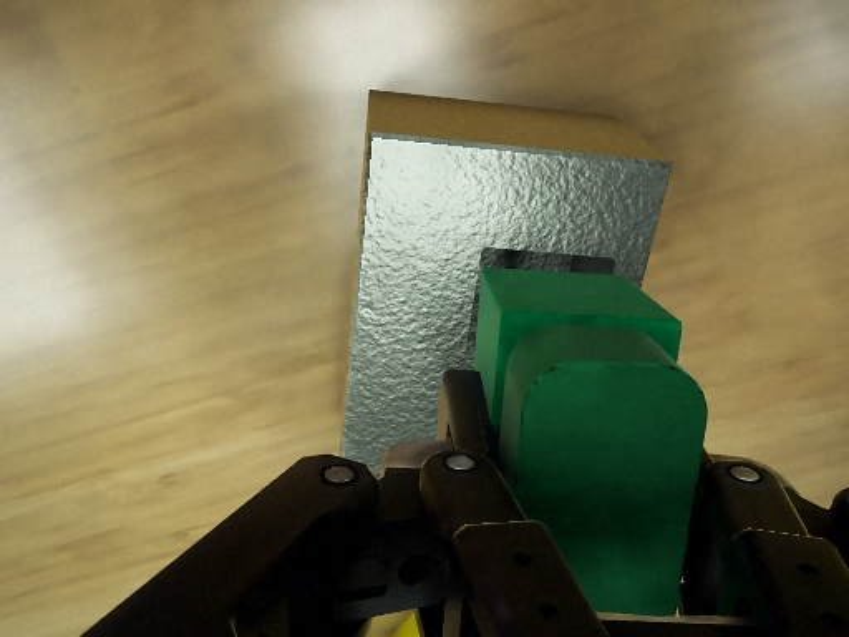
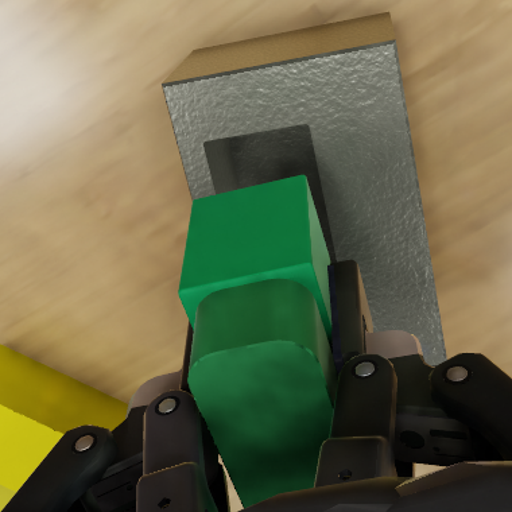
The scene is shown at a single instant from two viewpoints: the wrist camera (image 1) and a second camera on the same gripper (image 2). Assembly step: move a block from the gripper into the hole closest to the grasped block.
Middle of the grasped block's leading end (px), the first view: [539, 408]
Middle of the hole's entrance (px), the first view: [526, 370]
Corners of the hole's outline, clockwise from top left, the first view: [481, 246], [616, 258], [564, 476], [446, 469]
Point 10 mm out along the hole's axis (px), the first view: [533, 391]
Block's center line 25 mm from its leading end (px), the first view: [559, 455]
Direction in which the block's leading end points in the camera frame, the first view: [-0.02, -0.26, 0.97]
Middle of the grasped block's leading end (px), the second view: [278, 278]
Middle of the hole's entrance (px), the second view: [277, 230]
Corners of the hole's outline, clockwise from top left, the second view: [202, 141], [308, 123], [347, 313], [248, 325]
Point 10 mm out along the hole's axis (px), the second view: [273, 244]
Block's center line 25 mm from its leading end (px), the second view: [279, 339]
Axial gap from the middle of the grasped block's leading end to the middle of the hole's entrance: 24.4 mm
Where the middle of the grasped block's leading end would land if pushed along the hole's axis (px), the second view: [286, 240]
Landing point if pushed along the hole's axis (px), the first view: [521, 356]
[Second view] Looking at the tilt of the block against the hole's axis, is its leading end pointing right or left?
Left
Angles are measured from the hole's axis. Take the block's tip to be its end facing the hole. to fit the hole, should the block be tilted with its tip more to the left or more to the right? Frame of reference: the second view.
right
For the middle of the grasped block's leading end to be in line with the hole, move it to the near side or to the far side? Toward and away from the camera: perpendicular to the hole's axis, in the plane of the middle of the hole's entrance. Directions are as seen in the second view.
Near side
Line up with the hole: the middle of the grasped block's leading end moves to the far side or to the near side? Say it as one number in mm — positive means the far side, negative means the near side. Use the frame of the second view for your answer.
-2.9
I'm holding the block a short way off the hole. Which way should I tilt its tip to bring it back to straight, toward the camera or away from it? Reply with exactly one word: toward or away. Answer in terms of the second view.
away
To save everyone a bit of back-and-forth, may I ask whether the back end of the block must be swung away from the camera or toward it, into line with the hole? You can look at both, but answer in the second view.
Toward
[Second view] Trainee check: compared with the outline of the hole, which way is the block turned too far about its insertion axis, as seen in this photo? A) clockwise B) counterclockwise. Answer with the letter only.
B
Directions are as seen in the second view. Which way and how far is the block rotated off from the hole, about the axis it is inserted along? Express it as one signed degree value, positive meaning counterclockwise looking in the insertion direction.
+3°
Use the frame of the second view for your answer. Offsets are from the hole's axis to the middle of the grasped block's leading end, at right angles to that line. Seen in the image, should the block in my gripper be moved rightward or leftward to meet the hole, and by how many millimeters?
Leftward, 3.4 mm
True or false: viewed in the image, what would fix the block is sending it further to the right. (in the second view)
False
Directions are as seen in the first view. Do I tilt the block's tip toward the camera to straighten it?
Yes.
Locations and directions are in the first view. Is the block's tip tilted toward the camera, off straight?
No.
